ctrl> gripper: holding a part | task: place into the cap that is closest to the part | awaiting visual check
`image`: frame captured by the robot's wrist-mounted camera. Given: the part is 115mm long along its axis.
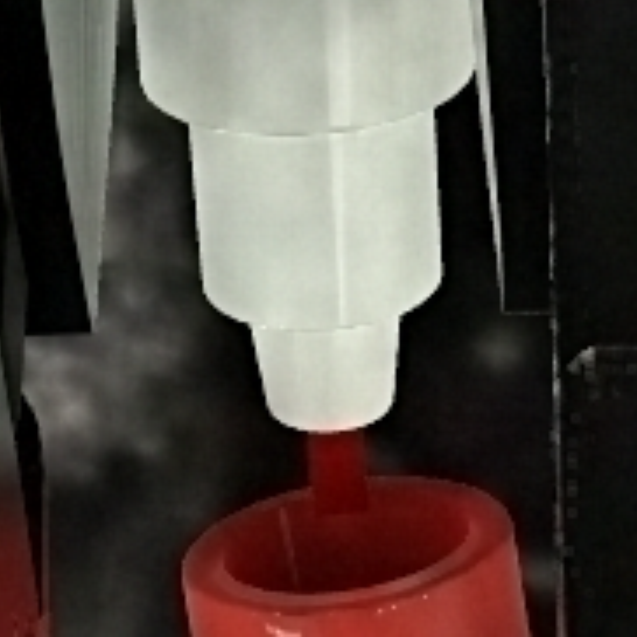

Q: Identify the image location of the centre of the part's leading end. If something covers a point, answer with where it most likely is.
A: [338, 501]

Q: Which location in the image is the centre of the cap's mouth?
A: [345, 540]

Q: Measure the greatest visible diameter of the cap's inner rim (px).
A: 250 px

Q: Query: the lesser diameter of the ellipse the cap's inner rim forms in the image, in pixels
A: 96 px

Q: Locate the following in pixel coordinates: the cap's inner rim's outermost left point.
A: [221, 560]

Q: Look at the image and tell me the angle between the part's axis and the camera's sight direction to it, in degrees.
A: 62 deg

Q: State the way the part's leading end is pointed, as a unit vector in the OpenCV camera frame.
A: [0.07, 0.97, 0.22]

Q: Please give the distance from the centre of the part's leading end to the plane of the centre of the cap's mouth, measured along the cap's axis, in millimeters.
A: 1.5 mm

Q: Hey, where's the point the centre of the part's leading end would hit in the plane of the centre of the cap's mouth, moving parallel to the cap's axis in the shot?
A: [342, 528]

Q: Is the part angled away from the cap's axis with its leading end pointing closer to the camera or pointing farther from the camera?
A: Farther

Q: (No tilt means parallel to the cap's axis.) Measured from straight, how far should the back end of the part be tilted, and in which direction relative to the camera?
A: 7°, away from the camera

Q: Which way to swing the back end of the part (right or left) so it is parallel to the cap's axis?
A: Left

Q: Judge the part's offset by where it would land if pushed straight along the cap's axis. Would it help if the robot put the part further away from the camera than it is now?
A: No
